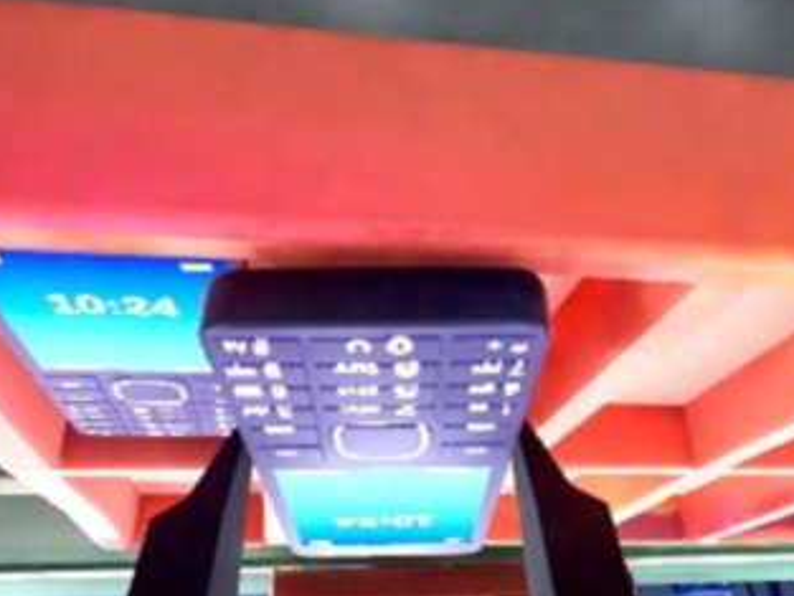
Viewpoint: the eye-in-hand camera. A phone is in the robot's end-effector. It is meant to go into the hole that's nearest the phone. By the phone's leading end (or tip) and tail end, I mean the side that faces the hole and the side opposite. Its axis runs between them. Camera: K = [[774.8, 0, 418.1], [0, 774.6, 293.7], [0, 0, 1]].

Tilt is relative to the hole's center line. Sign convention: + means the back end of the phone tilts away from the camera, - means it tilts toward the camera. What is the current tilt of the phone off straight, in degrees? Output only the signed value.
-7.0
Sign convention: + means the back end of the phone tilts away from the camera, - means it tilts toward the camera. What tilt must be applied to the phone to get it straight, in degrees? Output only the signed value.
+7.0
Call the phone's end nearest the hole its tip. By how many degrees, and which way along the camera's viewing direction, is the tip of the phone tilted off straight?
7.0° away from the camera
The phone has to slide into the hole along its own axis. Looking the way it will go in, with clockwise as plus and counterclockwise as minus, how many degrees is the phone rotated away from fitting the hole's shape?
-8.7°
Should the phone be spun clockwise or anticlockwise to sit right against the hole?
clockwise
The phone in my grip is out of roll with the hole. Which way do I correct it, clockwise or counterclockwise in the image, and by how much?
Clockwise, by 8.7°.
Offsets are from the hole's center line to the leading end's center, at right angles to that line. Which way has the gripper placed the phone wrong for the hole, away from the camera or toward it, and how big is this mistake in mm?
Toward the camera, 14.6 mm.
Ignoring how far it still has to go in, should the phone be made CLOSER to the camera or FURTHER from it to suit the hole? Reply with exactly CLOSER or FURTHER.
FURTHER
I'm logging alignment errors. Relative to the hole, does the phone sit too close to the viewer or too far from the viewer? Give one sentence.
It sits too close to the viewer.
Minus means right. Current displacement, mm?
14.7 mm
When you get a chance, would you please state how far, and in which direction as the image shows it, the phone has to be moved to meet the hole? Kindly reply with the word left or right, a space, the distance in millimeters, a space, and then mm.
right 14.7 mm
